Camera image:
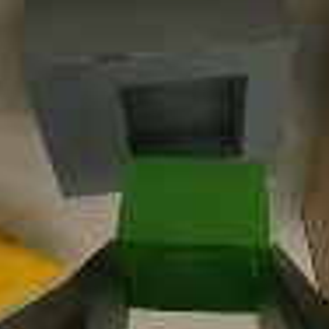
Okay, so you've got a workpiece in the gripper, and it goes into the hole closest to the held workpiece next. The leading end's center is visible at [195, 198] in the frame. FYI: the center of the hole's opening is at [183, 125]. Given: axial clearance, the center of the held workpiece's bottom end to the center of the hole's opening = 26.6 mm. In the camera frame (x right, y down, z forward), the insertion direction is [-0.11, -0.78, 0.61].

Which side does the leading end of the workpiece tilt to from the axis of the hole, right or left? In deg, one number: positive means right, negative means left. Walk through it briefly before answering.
Leading end at [195, 198]
20 mm back along its center line: [192, 272]
If it were straight, that would be at [205, 272]
The difference has a component of 13.2 px left
At about 4.48 px/mm, that's 13.2 / 4.48 = 2.9 mm
Its tail end leans asin(2.9 / 20) = 8° that way, so its leading end points right
Answer: +8
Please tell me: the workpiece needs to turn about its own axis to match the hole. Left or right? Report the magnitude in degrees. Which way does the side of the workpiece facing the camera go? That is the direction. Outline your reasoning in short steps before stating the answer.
Across its leading end, its midline runs from [130, 196] to [260, 201]
Matched to the hole, that would run from [130, 197] to [260, 199]
So it's rolled about 2° right
Answer: left, 2°
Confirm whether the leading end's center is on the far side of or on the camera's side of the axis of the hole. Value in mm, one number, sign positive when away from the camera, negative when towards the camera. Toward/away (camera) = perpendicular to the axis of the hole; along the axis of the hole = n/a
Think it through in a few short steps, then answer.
Leading end at [195, 198], hole at [183, 125]
Gap along the axis ≈ 26.6 mm
Pushed straight in, it lands at [183, 118]
Its miss has a component of 6.4 px towards the camera
Scale that way ≈ 2.45 px/mm
Offset = 6.4 / 2.45 = 2.6 mm
Answer: -2.6
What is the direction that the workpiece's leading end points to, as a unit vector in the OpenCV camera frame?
[0.04, -0.78, 0.62]
